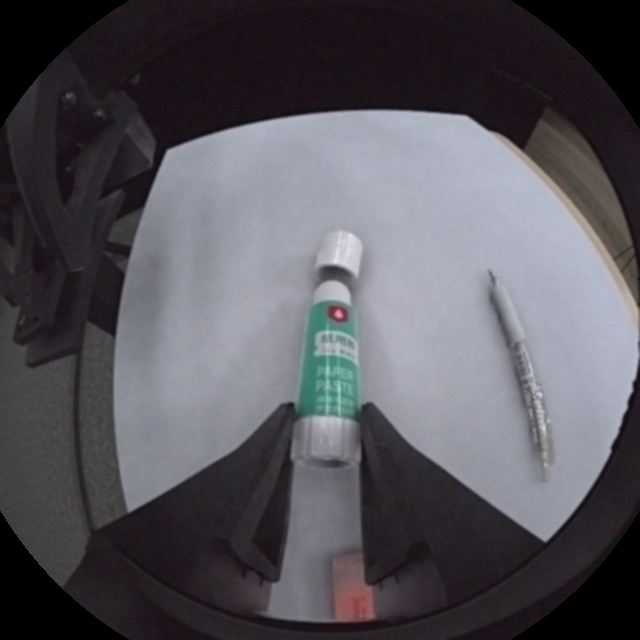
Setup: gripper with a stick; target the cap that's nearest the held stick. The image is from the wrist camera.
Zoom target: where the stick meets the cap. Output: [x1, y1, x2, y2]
[210, 240, 380, 410]
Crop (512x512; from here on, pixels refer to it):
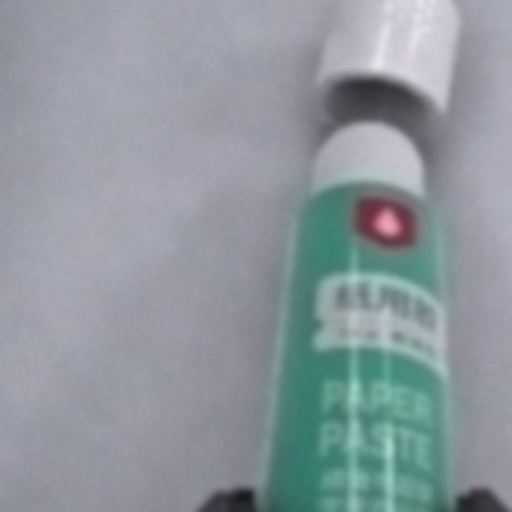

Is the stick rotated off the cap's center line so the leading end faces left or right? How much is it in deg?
7° left

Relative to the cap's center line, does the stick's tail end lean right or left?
Right

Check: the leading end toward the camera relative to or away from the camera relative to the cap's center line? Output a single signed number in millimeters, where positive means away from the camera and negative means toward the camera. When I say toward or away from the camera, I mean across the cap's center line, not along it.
1.0

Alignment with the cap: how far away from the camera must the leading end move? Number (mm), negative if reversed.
-1.0

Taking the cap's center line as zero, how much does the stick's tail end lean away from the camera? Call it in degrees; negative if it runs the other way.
-19
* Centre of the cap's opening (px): (377, 111)
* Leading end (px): (369, 159)
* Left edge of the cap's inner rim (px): (323, 99)
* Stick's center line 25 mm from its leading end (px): (365, 261)
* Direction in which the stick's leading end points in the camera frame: [0.06, -0.73, 0.68]
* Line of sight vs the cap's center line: 56°
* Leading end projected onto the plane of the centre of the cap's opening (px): (379, 114)
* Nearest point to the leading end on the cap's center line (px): (366, 156)
